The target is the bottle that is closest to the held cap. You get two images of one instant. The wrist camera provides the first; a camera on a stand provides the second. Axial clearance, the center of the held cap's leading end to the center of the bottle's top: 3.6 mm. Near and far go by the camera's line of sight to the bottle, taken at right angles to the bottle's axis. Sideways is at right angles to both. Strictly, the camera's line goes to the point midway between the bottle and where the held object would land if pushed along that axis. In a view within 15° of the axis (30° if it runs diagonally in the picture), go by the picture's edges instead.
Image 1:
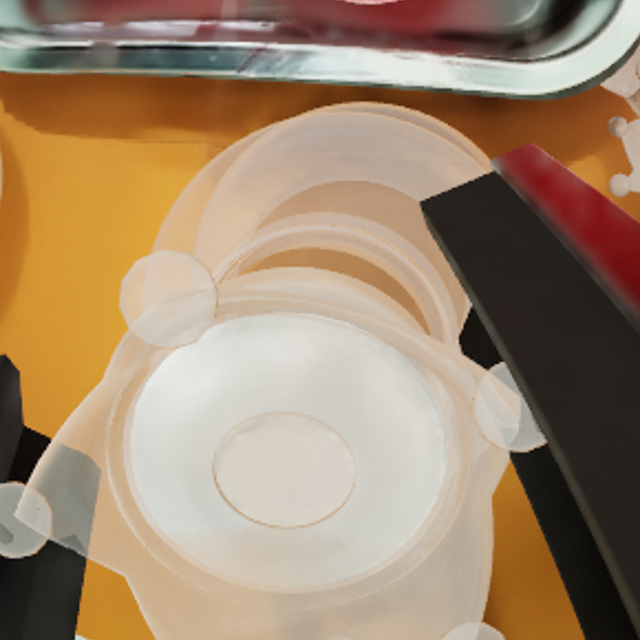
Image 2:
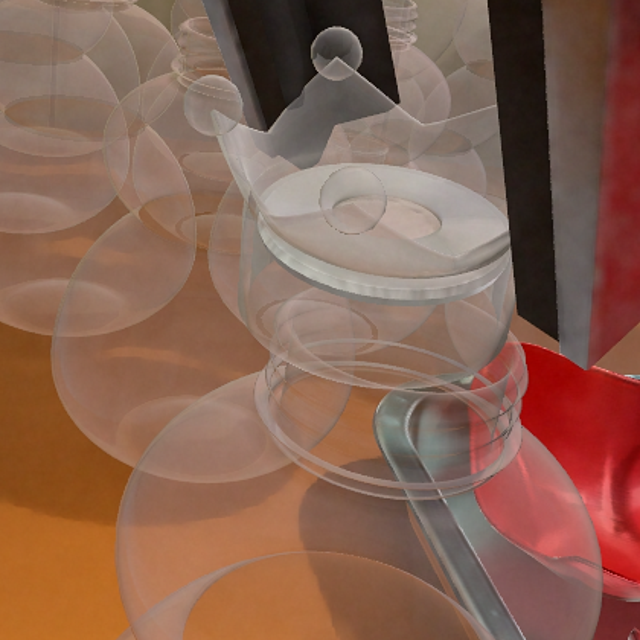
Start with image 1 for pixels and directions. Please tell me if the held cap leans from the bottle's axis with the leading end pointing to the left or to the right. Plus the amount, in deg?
8° left

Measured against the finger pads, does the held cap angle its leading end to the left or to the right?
Right

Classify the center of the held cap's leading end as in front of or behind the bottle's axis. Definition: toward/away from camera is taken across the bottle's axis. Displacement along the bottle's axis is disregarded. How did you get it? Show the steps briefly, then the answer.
Image 1: leading end at (294, 415), bottle at (308, 373)
Image 2: leading end at (374, 306), bottle at (401, 331)
Let g be the gap along the axis, d the offset away from image 1's camera, and s the offset to the right in image 1
s ≈ 0.9 mm
In image 1 it looks 5.5 mm out along the axis: 0.31 g + 0.95 d - 0.02 s = 5.5
In image 2 it looks 2.7 mm out along the axis: 0.9 g - 0.03 d - 0.44 s = 2.7
Solving: g = 3.6 mm, d = 4.6 mm
Final answer: Behind

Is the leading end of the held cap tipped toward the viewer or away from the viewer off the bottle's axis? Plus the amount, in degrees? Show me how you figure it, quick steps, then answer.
Leading end at (294, 415)
30 mm back along its center line: (267, 564)
If it were straight, that would be at (229, 534)
The difference has a component of 11.7 px away from the viewer
At about 9.7 px/mm, that's 11.7 / 9.7 = 1.2 mm
Its tail end leans asin(1.2 / 30) = 2° that way, so its leading end points toward the viewer
Final answer: 2° toward
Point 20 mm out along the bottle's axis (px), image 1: (277, 428)
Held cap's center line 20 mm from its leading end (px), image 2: (392, 181)
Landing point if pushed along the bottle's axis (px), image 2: (369, 329)
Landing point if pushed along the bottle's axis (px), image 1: (298, 406)

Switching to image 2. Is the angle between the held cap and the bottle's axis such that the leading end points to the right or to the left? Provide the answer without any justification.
Right

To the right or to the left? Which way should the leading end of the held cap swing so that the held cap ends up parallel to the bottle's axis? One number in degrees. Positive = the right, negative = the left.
-2
